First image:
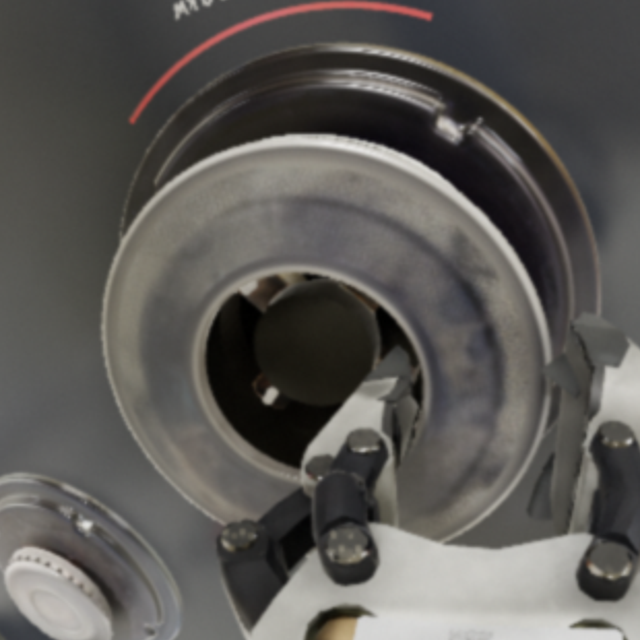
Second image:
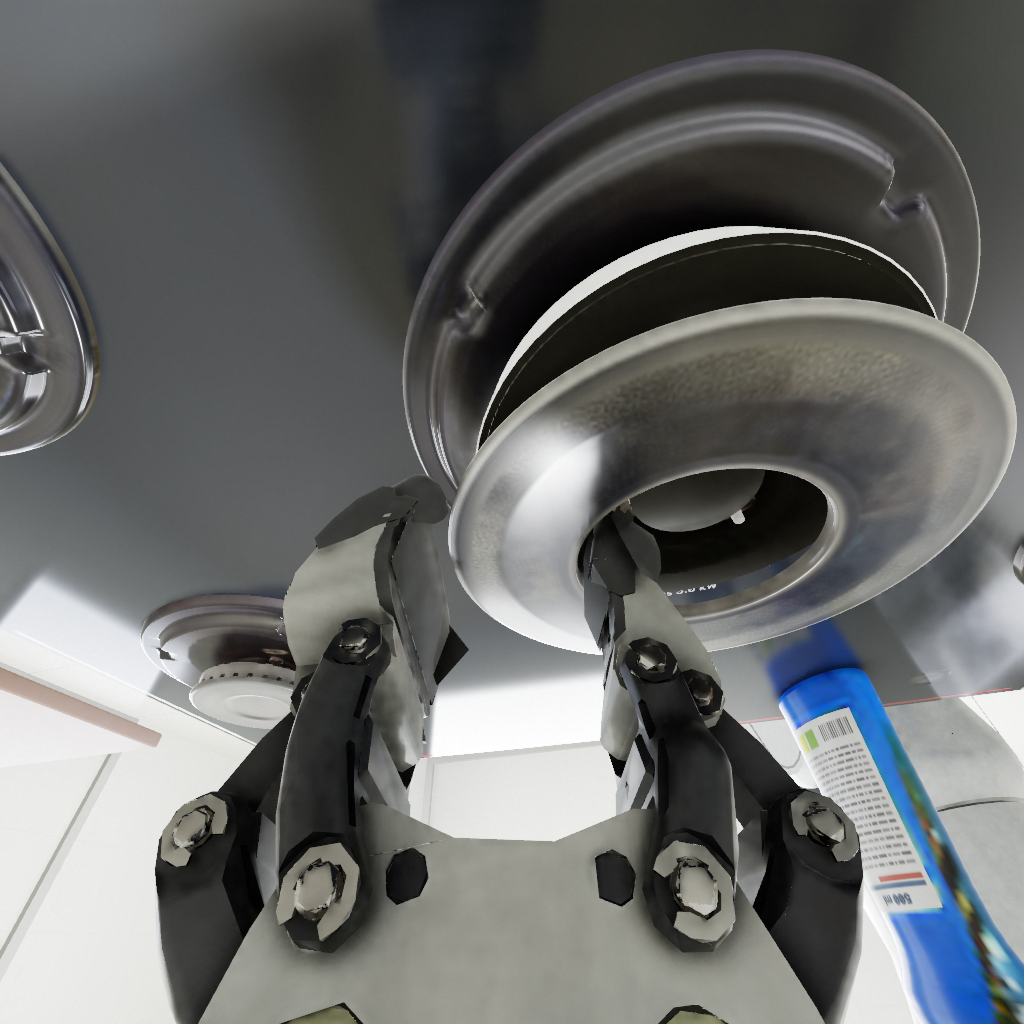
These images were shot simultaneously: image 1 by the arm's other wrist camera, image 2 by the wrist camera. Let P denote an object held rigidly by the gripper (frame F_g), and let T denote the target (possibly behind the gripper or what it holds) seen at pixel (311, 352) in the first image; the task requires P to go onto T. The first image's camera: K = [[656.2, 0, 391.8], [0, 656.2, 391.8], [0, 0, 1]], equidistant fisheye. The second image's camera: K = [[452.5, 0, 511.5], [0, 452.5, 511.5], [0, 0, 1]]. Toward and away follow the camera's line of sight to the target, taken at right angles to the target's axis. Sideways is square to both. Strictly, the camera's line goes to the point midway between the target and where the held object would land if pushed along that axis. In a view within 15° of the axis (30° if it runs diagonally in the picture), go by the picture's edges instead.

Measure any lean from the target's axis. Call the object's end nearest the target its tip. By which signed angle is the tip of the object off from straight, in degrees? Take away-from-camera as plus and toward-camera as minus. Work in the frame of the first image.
+3°

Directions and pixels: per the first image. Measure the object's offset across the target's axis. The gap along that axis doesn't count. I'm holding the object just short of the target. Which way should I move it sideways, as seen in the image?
Left.

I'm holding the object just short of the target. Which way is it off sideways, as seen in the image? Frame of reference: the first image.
Right.

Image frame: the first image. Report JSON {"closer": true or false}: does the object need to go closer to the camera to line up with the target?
{"closer": false}

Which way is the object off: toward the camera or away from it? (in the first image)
Toward the camera, 5.3 mm.

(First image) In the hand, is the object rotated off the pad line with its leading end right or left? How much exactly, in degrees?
Hard to tell from this view: probably between 25° left and 6° right. I'd look again from closer, or from another side.
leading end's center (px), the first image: (310,378)
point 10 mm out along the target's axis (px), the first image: (302,367)
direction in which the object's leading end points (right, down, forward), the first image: [0.16, -0.47, 0.87]
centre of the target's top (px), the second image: (695,488)
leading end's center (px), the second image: (694,545)
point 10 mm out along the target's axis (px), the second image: (706,511)
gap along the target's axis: 20.5 mm
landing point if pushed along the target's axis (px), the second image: (674,494)
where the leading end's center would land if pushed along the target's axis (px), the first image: (329,346)
